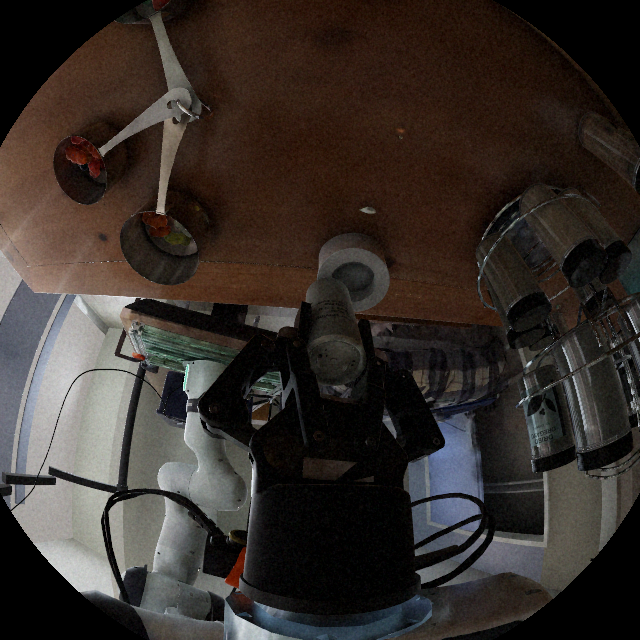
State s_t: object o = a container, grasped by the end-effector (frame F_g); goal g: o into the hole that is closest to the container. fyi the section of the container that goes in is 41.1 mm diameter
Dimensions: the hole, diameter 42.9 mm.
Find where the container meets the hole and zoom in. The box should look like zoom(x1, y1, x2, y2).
zoom(250, 260, 430, 440)
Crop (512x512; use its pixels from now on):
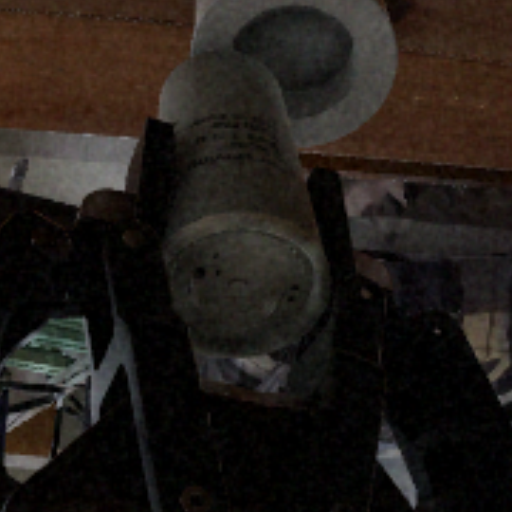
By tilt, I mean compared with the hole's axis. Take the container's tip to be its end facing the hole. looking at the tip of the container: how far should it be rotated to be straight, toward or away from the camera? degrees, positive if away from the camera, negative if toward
-7°
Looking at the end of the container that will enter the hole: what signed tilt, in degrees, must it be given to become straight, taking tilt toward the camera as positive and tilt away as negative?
7°
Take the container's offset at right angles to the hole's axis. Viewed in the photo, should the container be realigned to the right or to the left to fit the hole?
Right
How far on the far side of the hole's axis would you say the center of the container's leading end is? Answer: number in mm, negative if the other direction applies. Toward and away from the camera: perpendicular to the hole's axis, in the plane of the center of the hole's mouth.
+14
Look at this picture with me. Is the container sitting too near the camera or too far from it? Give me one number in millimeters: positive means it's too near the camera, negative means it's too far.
-14 mm
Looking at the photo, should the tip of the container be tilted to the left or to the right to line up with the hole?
To the right.
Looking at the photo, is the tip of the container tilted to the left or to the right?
To the left.
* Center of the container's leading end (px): (220, 104)
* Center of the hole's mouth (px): (294, 64)
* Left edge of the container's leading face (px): (159, 105)
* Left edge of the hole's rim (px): (228, 61)
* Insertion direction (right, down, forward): [0.09, -0.62, 0.78]
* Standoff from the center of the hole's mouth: 5 mm
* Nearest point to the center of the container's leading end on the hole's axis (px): (294, 71)
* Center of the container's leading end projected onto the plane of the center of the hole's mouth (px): (221, 97)
